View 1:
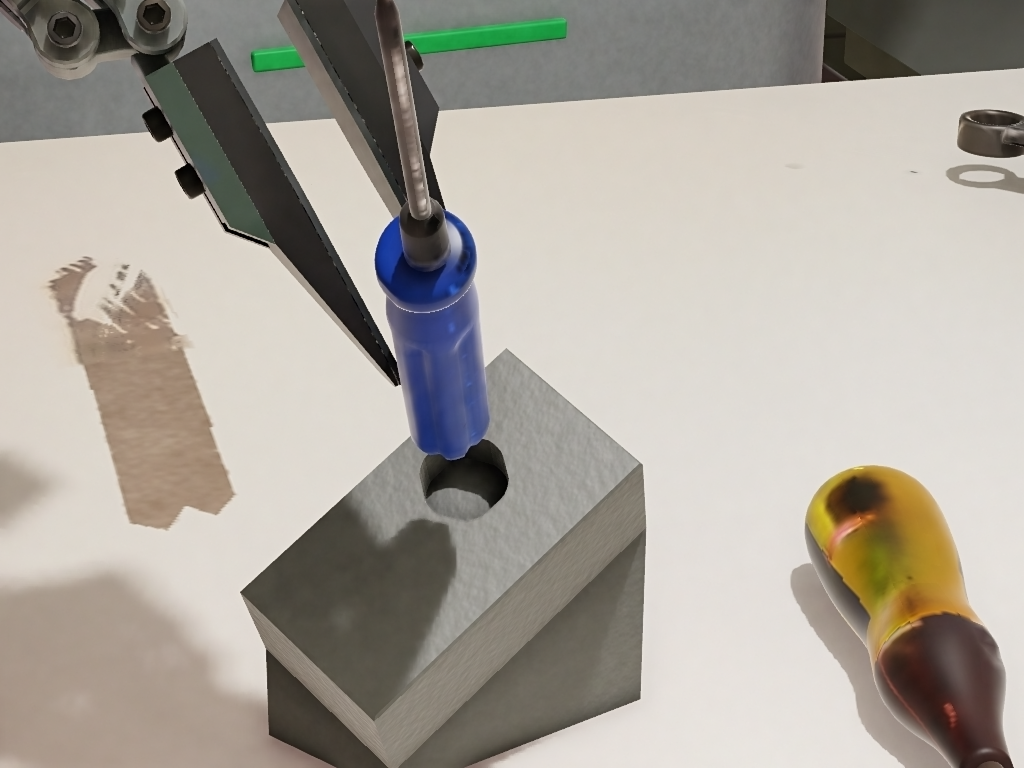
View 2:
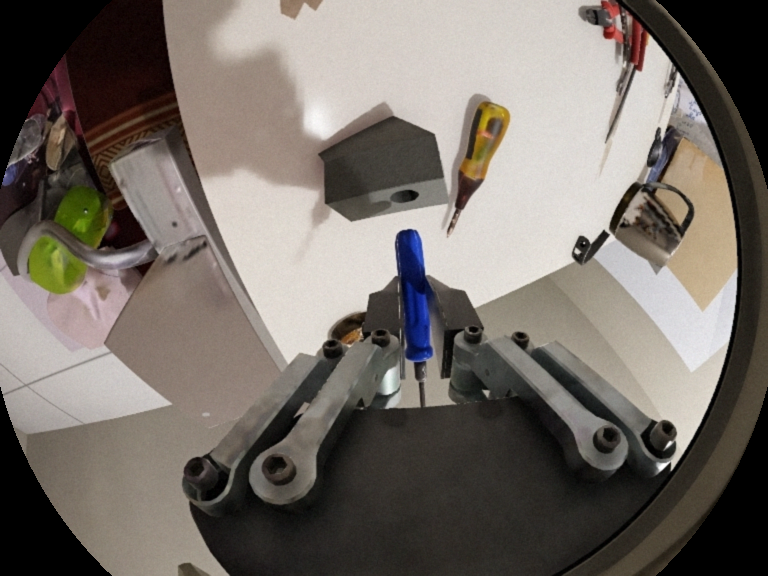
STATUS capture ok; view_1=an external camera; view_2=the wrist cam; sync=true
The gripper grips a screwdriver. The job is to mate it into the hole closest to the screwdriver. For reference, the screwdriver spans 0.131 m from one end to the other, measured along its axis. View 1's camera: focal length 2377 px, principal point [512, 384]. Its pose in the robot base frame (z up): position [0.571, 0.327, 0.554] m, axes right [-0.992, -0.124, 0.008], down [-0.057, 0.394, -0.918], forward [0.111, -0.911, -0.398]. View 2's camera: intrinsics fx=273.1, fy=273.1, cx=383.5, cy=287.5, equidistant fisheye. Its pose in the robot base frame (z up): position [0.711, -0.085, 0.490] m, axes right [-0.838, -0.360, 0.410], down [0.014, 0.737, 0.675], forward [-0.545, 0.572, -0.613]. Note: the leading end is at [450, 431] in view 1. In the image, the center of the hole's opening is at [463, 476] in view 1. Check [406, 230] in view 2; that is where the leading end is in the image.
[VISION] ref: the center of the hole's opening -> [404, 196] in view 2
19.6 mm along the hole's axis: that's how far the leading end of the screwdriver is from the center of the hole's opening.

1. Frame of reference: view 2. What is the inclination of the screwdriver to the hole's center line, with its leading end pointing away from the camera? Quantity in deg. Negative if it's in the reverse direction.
-3.7
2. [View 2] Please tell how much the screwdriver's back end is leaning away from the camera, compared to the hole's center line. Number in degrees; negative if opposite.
3.7
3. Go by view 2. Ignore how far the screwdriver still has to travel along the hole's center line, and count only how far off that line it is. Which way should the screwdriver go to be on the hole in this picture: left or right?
right
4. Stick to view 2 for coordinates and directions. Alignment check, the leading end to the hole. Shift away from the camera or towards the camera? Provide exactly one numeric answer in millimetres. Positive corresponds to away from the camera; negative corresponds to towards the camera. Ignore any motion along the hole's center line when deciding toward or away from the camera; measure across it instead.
0
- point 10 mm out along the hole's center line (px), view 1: [458, 452]
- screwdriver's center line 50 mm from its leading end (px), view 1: [430, 299]
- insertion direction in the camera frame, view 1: [0.07, 0.46, 0.89]
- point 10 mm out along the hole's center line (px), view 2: [406, 213]
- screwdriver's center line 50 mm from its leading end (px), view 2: [416, 326]
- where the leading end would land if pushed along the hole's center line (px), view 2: [403, 197]
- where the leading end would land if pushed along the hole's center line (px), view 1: [460, 480]
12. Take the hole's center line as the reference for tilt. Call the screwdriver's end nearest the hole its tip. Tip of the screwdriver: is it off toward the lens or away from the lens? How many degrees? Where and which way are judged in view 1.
Away from the lens, 3.4°
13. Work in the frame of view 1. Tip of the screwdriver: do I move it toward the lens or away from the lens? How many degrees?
Toward the lens, 3.4°
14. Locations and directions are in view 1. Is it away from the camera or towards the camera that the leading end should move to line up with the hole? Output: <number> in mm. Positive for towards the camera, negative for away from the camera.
-1
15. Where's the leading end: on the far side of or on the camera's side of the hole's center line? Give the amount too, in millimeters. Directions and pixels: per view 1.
camera's side, 1 mm
